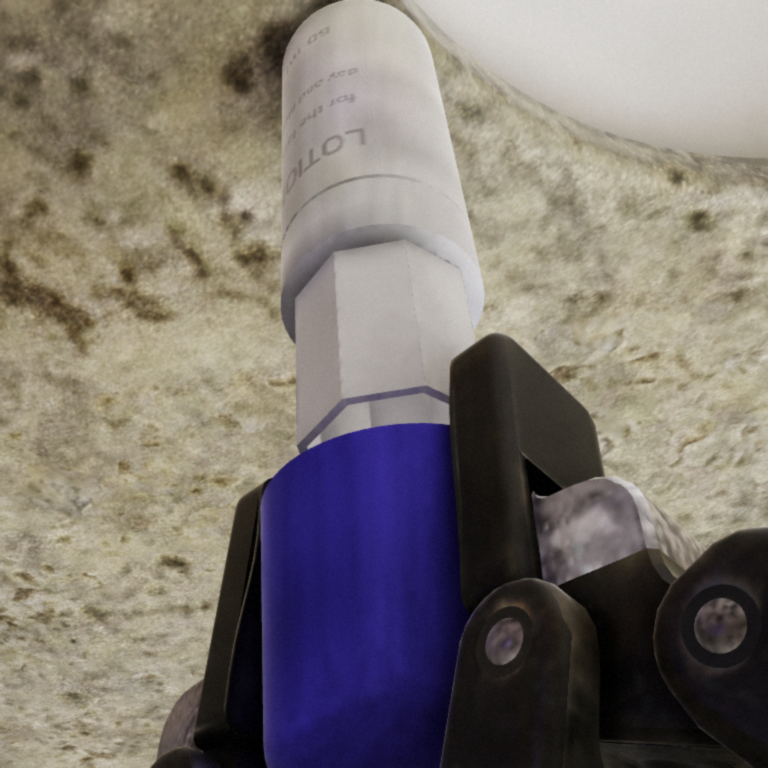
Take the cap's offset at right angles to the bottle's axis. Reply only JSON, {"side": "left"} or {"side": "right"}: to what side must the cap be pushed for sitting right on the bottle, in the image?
{"side": "right"}

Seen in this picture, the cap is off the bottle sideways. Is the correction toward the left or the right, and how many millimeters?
Toward the right, 0.6 mm

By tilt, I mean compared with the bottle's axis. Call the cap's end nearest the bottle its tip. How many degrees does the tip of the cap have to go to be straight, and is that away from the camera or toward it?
5°, away from the camera

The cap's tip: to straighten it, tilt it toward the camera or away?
Away, by 5°.

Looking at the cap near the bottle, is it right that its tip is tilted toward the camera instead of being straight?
Yes

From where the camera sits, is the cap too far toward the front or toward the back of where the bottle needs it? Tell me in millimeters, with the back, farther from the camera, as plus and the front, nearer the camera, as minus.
-9.0 mm

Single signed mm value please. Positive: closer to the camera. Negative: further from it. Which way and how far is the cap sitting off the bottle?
9.0
